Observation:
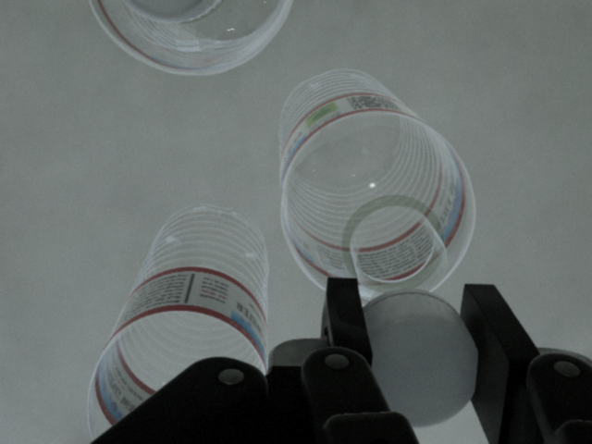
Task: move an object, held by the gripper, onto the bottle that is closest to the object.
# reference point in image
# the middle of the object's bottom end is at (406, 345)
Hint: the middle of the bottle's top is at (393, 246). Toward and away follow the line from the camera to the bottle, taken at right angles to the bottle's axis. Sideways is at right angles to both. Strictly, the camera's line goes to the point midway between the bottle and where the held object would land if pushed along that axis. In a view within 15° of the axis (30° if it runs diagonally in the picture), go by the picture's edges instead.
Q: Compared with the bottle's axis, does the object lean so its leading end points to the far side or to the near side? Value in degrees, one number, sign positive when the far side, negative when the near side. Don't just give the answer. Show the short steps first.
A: If it were straight, the object would be seen about 30° from end-on
It's seen about 27° from end-on
Its rear end leans 30 - 27 = 3° to the near side, so its leading end points to the far side
So: 3

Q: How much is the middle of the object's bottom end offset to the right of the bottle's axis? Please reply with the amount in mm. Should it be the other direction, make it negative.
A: -6.9

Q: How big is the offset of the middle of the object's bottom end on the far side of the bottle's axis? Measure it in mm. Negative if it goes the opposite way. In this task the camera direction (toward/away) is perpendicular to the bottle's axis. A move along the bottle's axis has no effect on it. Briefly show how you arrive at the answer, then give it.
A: Leading end at (406, 345), bottle at (393, 246)
Gap along the axis ≈ 41.3 mm
Pushed straight on, it lands at (380, 276)
Its miss has a component of 23.0 px to the far side
Scale that way ≈ 3.21 px/mm
Offset = 23.0 / 3.21 = 7.2 mm
So: 7.2

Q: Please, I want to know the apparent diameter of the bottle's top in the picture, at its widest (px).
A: 105

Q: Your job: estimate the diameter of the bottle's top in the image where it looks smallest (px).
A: 96

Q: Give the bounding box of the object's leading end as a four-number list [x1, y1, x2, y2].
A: [346, 288, 466, 398]

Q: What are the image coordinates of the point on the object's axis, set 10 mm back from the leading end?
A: (413, 364)

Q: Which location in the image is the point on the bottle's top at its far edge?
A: (411, 289)

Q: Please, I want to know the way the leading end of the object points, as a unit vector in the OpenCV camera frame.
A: [-0.02, -0.27, 0.96]

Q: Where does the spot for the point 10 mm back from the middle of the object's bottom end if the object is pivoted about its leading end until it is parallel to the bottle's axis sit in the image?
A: (414, 366)

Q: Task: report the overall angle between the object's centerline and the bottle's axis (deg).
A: 3
